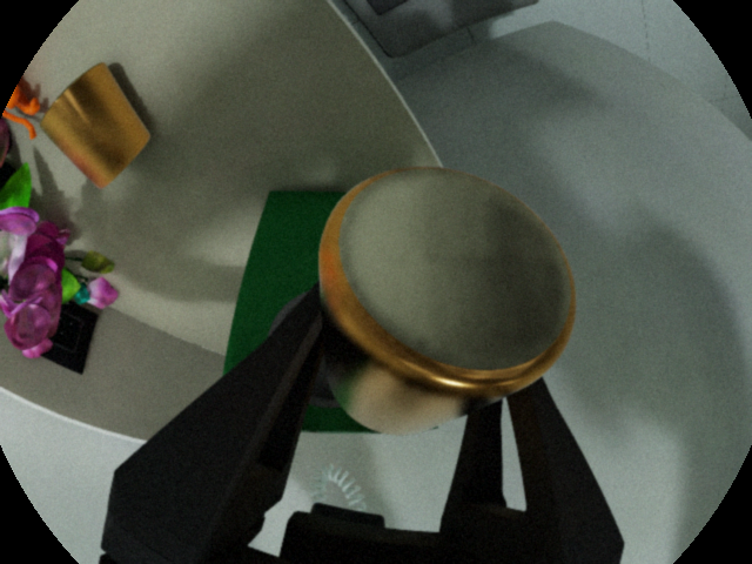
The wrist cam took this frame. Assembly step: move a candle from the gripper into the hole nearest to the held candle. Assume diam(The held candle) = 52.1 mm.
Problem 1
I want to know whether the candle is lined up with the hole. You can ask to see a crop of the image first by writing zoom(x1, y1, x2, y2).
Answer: zoom(270, 170, 630, 530)
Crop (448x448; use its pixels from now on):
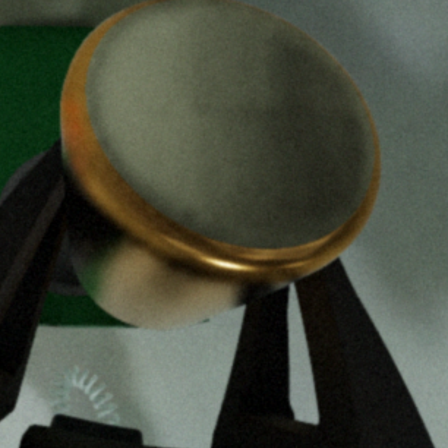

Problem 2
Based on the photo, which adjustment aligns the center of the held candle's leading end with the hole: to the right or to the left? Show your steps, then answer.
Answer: Leading end at [162, 237], hole at [75, 214]
Gap along the axis ≈ 31.1 mm
Pushed straight in, it lands at [145, 262]
Its miss has a component of 78.1 px to the right
Scale that way ≈ 2.73 px/mm
Offset = 78.1 / 2.73 = 28.6 mm
Answer: Left

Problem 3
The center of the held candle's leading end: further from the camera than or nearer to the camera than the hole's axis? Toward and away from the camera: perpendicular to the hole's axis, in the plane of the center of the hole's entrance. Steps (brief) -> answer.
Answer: Leading end at [162, 237], hole at [75, 214]
Gap along the axis ≈ 31.1 mm
Pushed straight in, it lands at [145, 262]
Its miss has a component of 33.6 px nearer to the camera
Scale that way ≈ 2.57 px/mm
Offset = 33.6 / 2.57 = 13.1 mm
Answer: Nearer

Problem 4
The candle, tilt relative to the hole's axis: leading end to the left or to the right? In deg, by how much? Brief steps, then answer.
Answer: Leading end at [162, 237]
50 mm back along its center line: [218, 144]
If it were straight, that would be at [221, 141]
The difference has a component of 3.3 px to the left
At about 6.08 px/mm, that's 3.3 / 6.08 = 0.5 mm
Its tail end leans asin(0.5 / 50) = 1° that way, so its leading end points to the right
Answer: 1° right
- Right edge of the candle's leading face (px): [247, 250]
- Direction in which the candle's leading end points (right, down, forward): [-0.10, 0.54, 0.84]
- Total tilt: 1°
